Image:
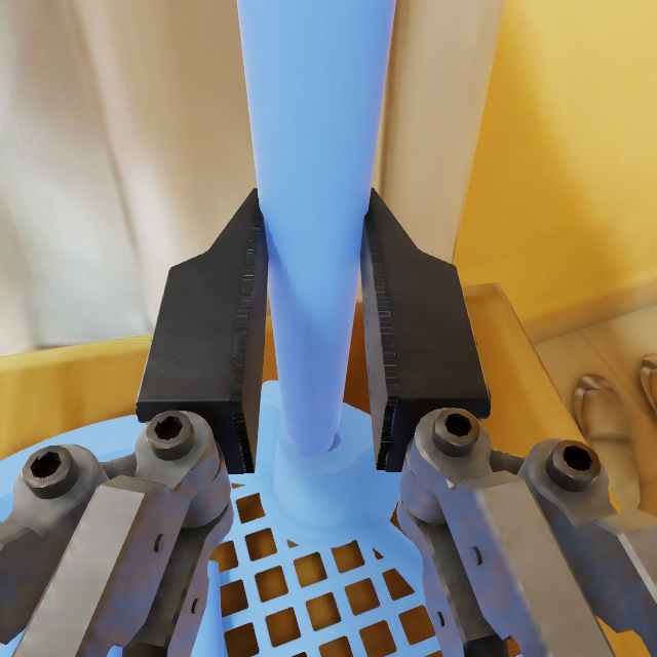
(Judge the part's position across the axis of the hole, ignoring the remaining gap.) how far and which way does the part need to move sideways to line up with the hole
4.4 mm right
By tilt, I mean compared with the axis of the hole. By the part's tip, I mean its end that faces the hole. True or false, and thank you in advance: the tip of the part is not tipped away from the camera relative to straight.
False
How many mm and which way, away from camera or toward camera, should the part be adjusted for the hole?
12.6 mm away from the camera.
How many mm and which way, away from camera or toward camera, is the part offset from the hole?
12.6 mm toward the camera.
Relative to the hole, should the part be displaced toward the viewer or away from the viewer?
Away from the viewer
